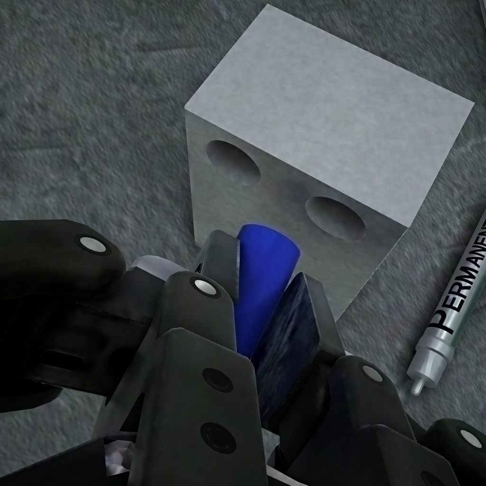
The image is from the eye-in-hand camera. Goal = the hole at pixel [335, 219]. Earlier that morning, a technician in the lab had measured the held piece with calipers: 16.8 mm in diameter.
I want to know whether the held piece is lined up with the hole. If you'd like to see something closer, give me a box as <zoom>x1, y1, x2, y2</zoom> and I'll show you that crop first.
<zoom>180, 100, 420, 340</zoom>
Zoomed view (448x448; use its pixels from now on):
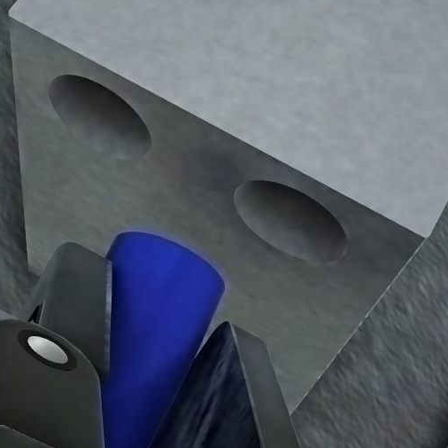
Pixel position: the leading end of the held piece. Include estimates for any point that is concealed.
[171, 261]
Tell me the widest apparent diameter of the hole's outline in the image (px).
126 px
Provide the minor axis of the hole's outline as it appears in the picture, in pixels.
61 px
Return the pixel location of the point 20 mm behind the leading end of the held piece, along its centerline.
[107, 391]
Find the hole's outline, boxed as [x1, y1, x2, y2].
[234, 180, 347, 262]
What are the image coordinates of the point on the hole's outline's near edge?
[308, 196]
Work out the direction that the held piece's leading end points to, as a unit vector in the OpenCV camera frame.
[0.43, -0.85, 0.30]
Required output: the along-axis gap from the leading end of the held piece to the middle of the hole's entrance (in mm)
16.0 mm
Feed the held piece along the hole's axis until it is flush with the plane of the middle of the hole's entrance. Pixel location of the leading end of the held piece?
[226, 174]
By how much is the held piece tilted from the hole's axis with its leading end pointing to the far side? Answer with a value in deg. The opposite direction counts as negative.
-4
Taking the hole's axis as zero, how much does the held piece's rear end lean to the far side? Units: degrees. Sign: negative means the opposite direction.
+4
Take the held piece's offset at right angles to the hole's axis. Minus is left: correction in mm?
11.2 mm
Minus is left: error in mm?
-11.2 mm
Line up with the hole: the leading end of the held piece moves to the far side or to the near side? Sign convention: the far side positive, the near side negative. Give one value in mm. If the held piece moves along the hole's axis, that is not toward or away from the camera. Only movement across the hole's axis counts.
+2.5
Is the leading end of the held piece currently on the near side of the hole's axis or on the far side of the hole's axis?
Near side
